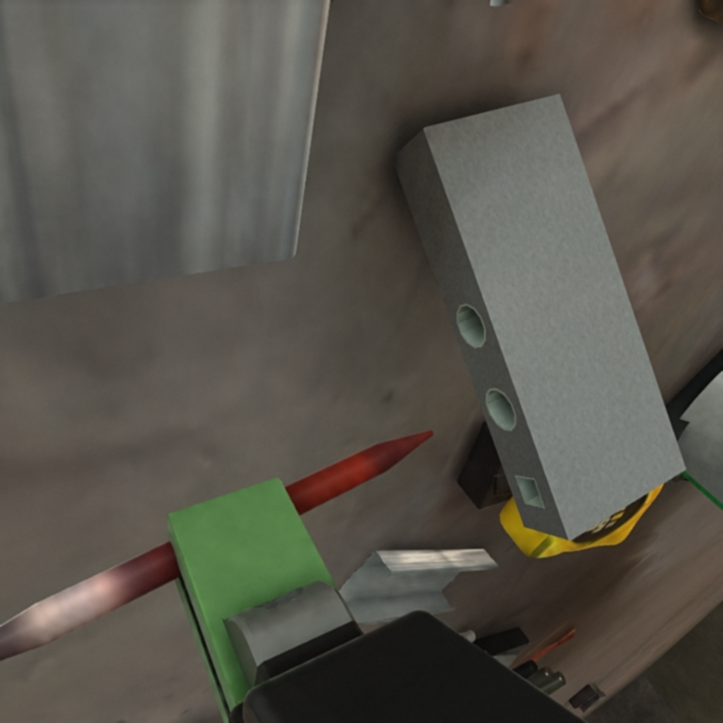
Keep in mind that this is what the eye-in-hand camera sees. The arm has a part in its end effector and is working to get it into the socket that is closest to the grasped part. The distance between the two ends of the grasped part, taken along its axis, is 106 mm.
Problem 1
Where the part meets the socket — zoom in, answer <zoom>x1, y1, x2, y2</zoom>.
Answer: <zoom>350, 330, 570, 550</zoom>
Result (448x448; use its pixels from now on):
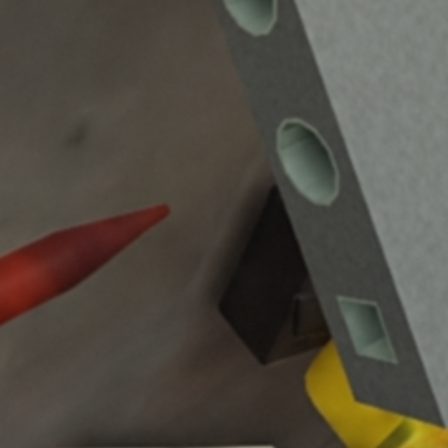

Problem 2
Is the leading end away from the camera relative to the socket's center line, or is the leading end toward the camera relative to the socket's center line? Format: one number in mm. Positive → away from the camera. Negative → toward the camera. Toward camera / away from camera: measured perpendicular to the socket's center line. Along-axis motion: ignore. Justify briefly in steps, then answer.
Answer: Leading end at (168, 207), socket at (306, 161)
Gap along the axis ≈ 19.6 mm
Pushed straight in, it lands at (290, 150)
Its miss has a component of 9.5 px away from the camera
Scale that way ≈ 3.99 px/mm
Offset = 9.5 / 3.99 = 2.4 mm
=> 2.4

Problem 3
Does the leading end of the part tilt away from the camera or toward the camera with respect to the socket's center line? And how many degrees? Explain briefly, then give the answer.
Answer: If it were straight, the part would be seen about 65° from end-on
It's seen about 53° from end-on
Its back end leans 65 - 53 = 12° toward the camera, so its leading end points away from the camera
=> away, 12°
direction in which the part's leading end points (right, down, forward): [0.78, -0.29, 0.55]
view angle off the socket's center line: 59°
